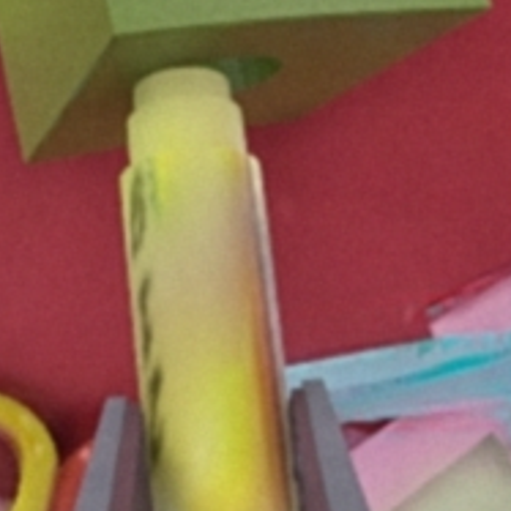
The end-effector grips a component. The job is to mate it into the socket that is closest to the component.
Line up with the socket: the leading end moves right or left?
Right
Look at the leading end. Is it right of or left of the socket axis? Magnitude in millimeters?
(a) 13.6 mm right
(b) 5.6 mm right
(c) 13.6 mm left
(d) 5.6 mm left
d
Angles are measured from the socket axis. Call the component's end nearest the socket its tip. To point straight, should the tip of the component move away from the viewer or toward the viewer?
toward
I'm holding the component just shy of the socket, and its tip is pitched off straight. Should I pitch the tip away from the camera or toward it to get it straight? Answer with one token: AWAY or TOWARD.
TOWARD
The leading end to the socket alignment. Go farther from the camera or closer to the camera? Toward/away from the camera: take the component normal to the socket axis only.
Farther
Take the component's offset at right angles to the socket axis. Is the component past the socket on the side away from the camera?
No
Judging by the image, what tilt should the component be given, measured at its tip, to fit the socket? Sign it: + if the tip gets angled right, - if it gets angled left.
-7°
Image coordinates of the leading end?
(181, 89)
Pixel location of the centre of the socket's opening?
(210, 81)
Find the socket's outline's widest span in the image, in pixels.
149
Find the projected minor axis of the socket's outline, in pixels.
36
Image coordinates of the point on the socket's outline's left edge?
(138, 99)
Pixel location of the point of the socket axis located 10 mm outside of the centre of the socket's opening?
(223, 131)
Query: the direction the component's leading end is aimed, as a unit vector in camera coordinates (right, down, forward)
[-0.11, -0.99, 0.13]
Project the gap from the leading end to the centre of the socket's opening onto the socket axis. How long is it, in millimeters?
2.3 mm
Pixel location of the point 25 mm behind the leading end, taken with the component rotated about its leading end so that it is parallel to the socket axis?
(214, 223)
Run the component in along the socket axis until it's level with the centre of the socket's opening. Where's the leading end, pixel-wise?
(178, 77)
